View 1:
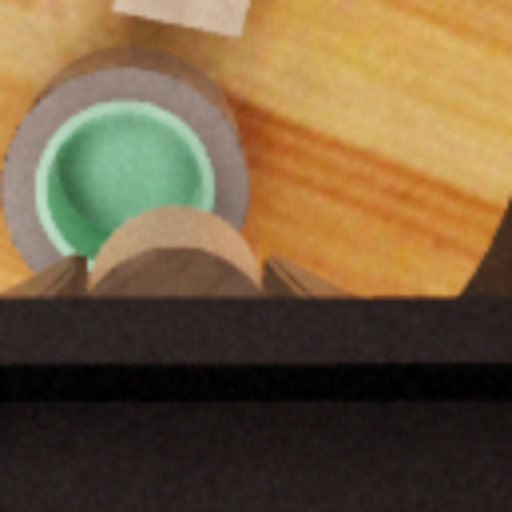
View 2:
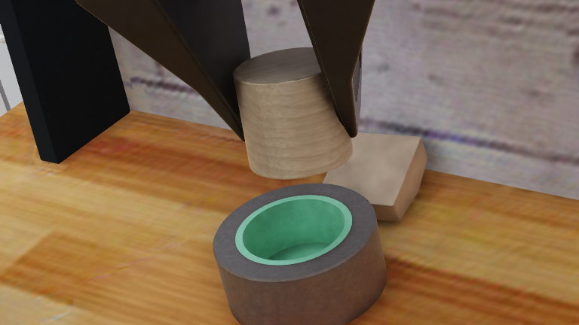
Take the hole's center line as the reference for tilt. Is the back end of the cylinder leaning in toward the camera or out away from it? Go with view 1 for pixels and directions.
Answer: toward
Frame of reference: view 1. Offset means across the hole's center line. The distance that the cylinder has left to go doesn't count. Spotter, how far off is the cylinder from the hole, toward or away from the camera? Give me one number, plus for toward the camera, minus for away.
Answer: -7 mm
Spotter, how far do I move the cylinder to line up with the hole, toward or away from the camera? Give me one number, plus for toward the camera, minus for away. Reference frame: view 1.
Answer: +7 mm
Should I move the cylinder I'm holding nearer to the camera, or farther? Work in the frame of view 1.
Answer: I should move it nearer.
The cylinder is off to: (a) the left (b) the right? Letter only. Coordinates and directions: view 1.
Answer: b
